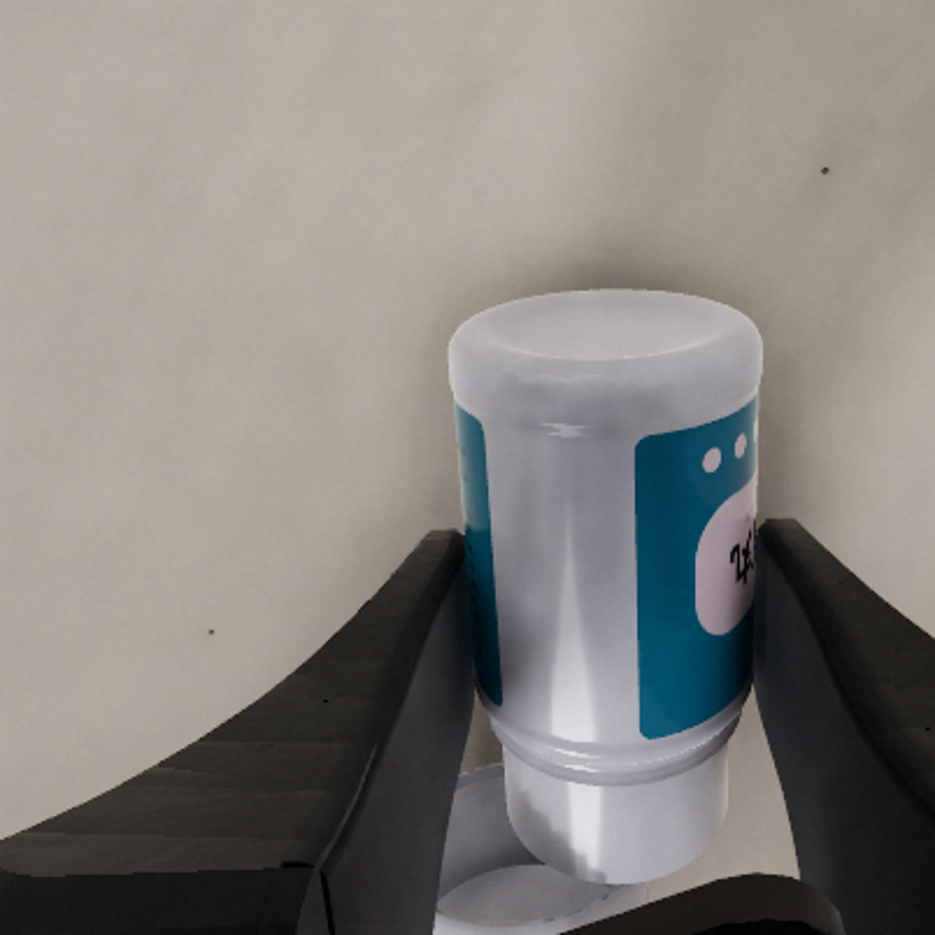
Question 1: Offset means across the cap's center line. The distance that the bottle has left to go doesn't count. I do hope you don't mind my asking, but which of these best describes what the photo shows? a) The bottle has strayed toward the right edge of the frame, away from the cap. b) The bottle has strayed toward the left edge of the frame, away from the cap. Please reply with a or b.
a
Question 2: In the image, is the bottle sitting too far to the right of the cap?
Yes
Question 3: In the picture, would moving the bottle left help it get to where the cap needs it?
Yes
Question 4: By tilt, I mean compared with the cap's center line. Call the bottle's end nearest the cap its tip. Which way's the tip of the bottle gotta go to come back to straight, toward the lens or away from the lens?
Toward
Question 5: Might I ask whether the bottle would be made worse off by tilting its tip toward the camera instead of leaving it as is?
No
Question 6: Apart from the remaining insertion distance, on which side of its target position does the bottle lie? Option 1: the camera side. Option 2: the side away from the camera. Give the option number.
2
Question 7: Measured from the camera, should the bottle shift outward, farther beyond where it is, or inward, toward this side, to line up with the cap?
Inward
